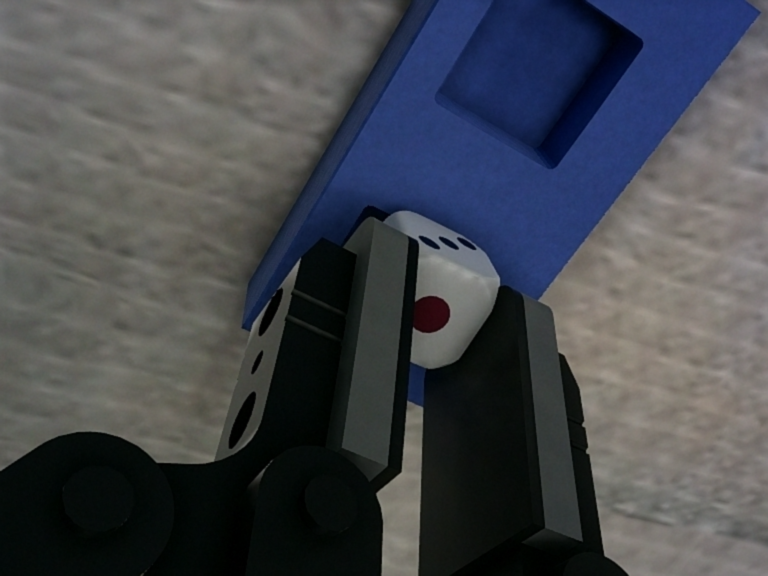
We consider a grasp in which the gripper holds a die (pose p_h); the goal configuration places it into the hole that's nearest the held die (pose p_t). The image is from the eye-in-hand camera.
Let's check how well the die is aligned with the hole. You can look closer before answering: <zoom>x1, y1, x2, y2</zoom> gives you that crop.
<zoom>210, 50, 670, 510</zoom>
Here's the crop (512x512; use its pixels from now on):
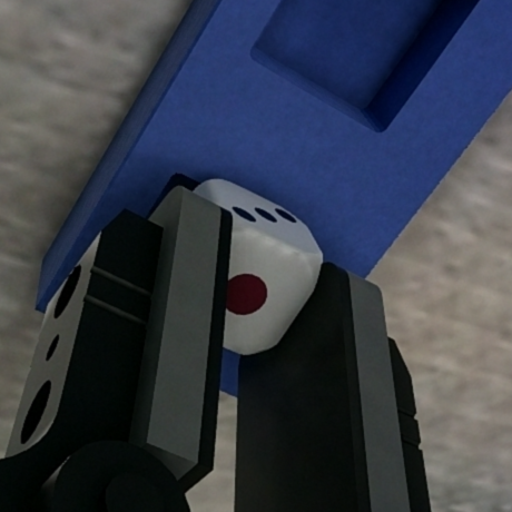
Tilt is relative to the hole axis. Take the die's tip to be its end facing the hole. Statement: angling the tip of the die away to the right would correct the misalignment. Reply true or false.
true
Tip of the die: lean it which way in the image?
Right
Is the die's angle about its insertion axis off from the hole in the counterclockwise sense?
Yes.
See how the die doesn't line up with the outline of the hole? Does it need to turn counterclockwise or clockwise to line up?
clockwise
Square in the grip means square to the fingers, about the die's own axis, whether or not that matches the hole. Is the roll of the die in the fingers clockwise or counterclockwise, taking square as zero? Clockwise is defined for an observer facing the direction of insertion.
counterclockwise
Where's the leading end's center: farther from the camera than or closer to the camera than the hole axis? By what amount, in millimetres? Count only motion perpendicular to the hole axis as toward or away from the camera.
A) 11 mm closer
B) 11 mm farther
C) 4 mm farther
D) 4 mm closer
D
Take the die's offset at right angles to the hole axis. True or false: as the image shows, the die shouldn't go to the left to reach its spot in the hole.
False
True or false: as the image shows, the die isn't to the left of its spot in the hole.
True
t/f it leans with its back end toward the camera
true
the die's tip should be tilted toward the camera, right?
yes
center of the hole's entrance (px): (202,265)
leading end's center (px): (226,240)
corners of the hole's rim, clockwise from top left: (175,169), (307,238), (226,350), (98,292)
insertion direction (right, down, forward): [-0.08, -0.49, 0.87]
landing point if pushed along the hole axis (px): (225,236)
